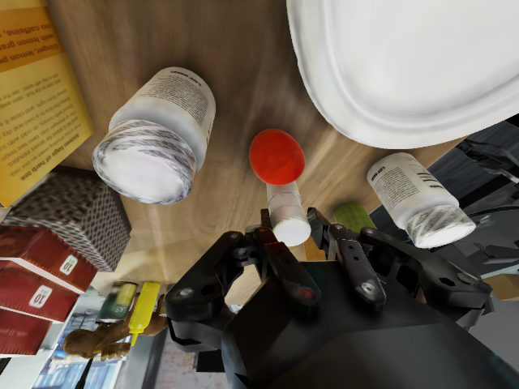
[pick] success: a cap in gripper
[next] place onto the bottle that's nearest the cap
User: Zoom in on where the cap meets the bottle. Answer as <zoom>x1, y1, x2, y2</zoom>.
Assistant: <zoom>240, 170, 340, 270</zoom>
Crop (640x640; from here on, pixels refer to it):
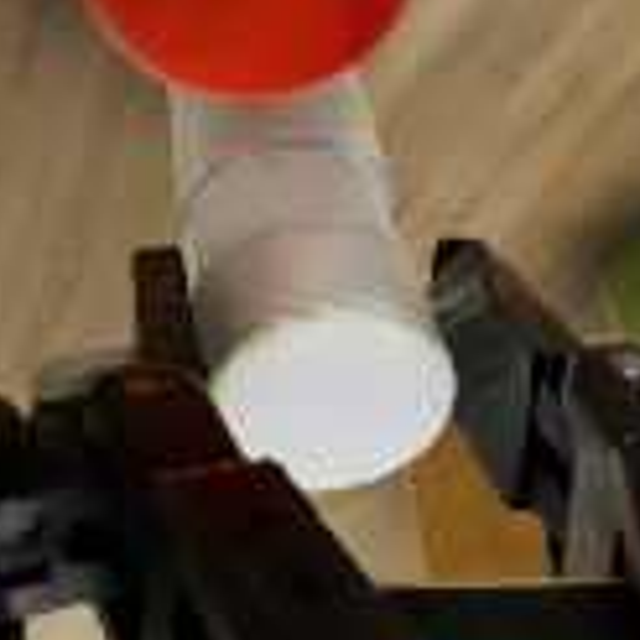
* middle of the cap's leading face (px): (304, 306)
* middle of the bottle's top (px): (298, 280)
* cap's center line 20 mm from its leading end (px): (332, 411)
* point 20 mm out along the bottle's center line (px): (320, 401)
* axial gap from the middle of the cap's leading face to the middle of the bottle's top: 5.8 mm
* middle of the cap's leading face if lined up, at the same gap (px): (304, 313)
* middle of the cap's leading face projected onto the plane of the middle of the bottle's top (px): (298, 272)
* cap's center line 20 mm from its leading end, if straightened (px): (327, 433)
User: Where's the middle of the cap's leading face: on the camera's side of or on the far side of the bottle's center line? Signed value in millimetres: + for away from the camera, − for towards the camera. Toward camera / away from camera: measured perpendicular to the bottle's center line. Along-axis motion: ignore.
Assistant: -1.9
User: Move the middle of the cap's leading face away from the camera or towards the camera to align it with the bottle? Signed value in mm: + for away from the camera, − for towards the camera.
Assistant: 1.9
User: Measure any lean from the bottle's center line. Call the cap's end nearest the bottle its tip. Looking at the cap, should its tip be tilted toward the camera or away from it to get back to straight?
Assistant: toward
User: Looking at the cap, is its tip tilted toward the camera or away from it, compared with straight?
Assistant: away
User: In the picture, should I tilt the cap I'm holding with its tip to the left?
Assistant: No
